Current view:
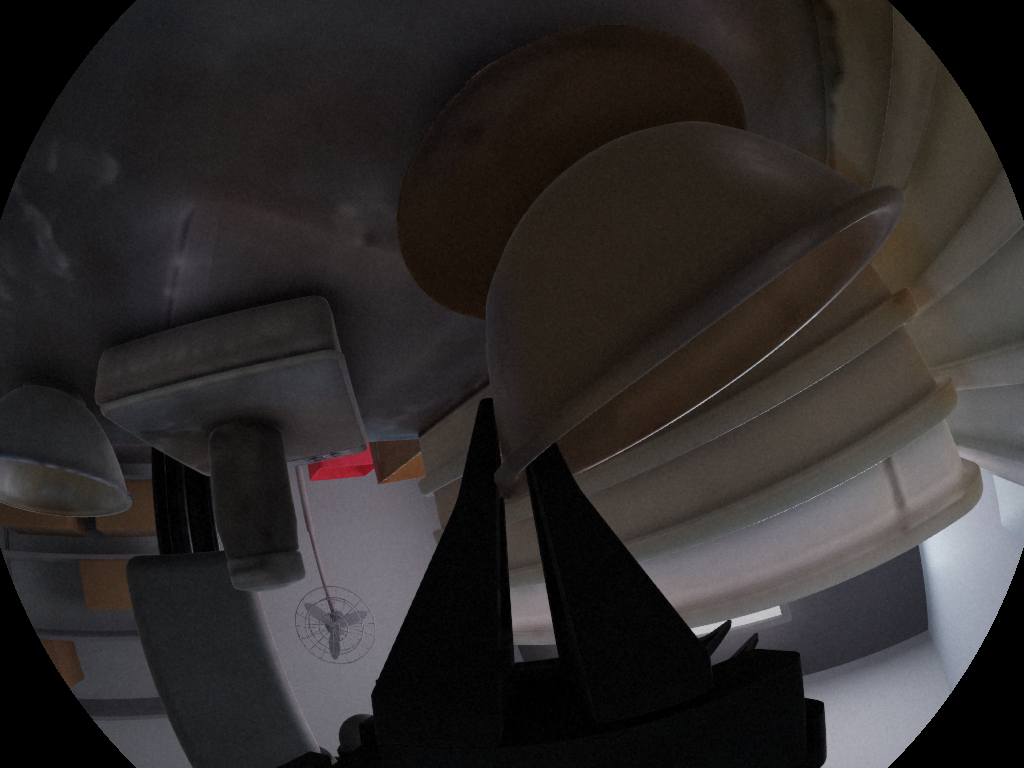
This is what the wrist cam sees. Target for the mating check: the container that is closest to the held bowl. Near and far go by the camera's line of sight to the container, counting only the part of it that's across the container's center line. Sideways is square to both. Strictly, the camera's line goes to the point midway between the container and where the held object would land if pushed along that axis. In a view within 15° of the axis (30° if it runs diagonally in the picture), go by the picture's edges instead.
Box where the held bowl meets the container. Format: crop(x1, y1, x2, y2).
crop(350, 0, 960, 610)
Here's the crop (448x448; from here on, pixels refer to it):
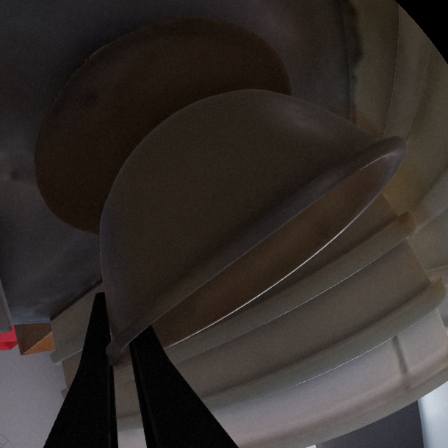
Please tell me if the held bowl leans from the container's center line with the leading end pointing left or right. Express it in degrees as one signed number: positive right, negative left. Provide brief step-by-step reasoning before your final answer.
Leading end at [200, 180]
50 mm back along its center line: [263, 264]
If it were straight, that would be at [252, 269]
The difference has a component of 12.2 px right
At about 2.29 px/mm, that's 12.2 / 2.29 = 5.3 mm
Its tail end leans asin(5.3 / 50) = 6° that way, so its leading end points left
Answer: -6
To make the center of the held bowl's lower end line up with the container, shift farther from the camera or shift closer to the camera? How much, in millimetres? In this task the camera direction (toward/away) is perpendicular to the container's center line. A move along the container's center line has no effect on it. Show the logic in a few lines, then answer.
Leading end at [200, 180], container at [179, 153]
Gap along the axis ≈ 13.2 mm
Pushed straight in, it lands at [188, 162]
Its miss has a component of 12.7 px farther from the camera
Scale that way ≈ 1.23 px/mm
Offset = 12.7 / 1.23 = 10.3 mm
Answer: Closer, 10.3 mm
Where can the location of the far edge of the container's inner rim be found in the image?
[213, 203]
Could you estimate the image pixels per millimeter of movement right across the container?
2.0
